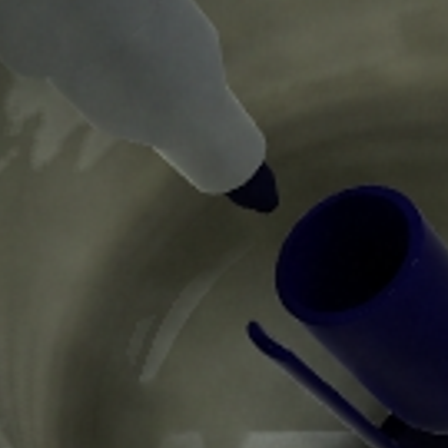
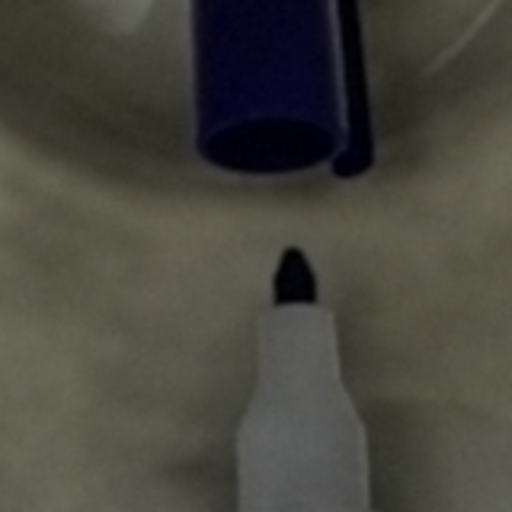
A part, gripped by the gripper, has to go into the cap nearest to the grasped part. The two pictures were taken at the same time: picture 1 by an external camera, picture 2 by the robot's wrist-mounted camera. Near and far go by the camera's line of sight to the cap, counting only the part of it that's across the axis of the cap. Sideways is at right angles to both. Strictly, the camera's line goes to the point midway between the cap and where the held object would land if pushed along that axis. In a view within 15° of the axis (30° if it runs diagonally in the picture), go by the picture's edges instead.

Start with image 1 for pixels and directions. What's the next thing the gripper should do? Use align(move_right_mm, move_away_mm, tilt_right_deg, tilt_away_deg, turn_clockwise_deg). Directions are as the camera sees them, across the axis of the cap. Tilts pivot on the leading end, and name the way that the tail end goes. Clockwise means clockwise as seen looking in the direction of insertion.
align(2.3, -0.1, -1, 0, 0)
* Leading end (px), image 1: (271, 207)
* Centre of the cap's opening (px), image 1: (346, 252)
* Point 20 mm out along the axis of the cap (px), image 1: (236, 129)
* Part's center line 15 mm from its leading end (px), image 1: (181, 106)
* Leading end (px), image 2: (292, 246)
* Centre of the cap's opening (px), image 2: (270, 145)
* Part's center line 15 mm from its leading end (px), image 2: (299, 388)
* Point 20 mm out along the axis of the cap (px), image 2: (281, 330)
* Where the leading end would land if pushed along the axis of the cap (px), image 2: (286, 151)
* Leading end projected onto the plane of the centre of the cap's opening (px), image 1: (327, 268)
